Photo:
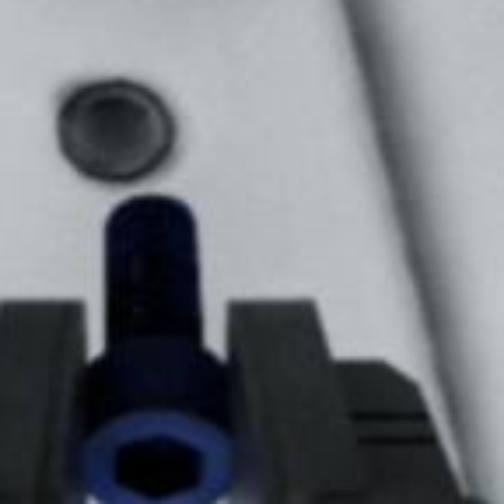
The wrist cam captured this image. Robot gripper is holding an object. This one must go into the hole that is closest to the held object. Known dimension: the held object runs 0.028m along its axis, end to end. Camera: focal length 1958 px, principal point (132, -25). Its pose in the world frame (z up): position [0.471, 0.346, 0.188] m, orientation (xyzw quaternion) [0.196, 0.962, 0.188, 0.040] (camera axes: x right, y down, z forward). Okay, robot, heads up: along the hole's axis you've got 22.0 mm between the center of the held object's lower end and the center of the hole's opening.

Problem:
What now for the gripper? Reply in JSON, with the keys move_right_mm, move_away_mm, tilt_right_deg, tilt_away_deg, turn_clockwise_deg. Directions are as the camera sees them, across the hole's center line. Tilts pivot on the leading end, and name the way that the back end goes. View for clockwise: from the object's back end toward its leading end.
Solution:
{"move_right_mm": -3.4, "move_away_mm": 1.9, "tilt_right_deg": -1, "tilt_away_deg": -12, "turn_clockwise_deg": 0}
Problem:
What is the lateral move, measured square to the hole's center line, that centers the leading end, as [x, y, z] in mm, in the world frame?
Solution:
[3.9, 0.4, 0.0]
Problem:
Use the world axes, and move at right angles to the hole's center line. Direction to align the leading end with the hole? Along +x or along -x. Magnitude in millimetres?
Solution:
4 mm +x
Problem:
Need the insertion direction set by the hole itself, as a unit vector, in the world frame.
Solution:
[0.00, 0.00, -1.00]
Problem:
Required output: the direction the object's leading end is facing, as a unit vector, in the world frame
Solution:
[-0.06, -0.19, -0.98]
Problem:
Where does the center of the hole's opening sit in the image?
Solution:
(115, 132)
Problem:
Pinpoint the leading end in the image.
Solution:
(150, 225)
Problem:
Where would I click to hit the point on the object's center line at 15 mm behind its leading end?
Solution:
(154, 346)
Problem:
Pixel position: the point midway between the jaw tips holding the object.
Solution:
(158, 452)
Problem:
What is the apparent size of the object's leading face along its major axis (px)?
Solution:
93
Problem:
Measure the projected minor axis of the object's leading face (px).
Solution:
70
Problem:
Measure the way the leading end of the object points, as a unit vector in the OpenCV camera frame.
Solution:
[-0.02, -0.56, 0.83]
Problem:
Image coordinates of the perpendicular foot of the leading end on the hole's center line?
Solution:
(112, 244)
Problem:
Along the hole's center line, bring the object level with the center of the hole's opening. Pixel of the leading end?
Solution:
(149, 114)
